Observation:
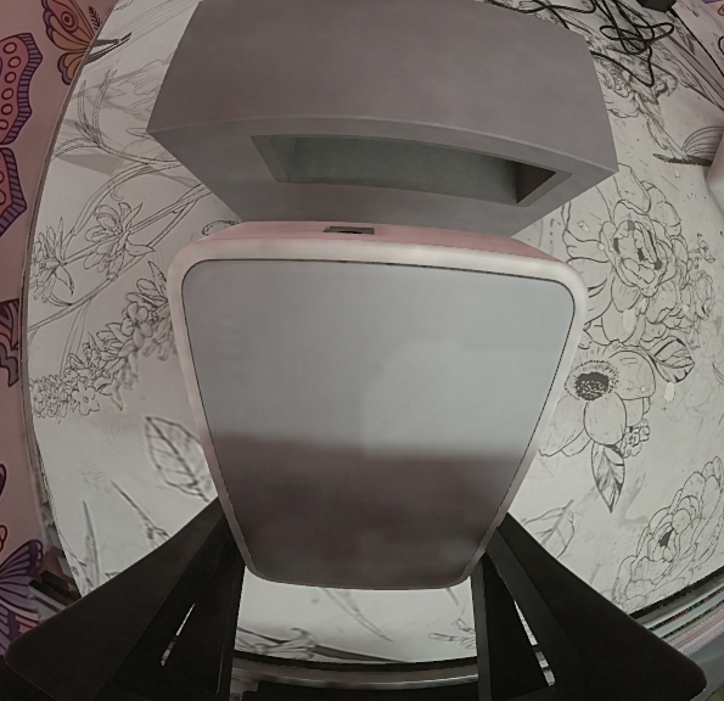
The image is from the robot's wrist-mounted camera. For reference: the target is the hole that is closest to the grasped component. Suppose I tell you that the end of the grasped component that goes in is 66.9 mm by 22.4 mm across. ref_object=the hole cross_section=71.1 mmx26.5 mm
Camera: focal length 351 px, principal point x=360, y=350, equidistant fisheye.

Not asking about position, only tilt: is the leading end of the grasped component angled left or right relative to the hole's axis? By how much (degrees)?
1° right
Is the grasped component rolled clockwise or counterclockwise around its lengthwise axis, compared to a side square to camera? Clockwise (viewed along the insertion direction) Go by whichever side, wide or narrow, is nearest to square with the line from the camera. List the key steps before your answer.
Across its leading end, its midline runs from x=207, y=229 to x=552, y=250
Square to the camera, that would run from x=211, y=228 to x=556, y=252
So it's rolled about 3° clockwise
Answer: clockwise
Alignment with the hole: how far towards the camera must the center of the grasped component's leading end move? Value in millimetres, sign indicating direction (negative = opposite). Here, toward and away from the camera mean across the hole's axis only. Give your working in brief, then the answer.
Leading end at x=384, y=230, hole at x=412, y=168
Gap along the axis ≈ 27.6 mm
Pushed straight in, it lands at x=392, y=95
Its miss has a component of 70.2 px closer to the camera
Scale that way ≈ 2.24 px/mm
Offset = 70.2 / 2.24 = 31.3 mm
Answer: -31.3
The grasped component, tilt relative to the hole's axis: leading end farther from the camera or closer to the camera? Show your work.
If it were straight, the grasped component would be seen about 73° from end-on
It's seen about 98° from end-on
Its back end leans 98 - 73 = 25° farther from the camera, so its leading end points closer to the camera
Answer: closer
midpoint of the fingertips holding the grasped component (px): x=362, y=510
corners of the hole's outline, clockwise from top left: x=267, y=138, x=557, y=172, x=516, y=204, x=288, y=181
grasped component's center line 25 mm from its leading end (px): x=374, y=366
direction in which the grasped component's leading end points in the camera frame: [0.05, -0.89, -0.46]
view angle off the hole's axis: 63°
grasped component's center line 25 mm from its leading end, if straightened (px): x=373, y=386
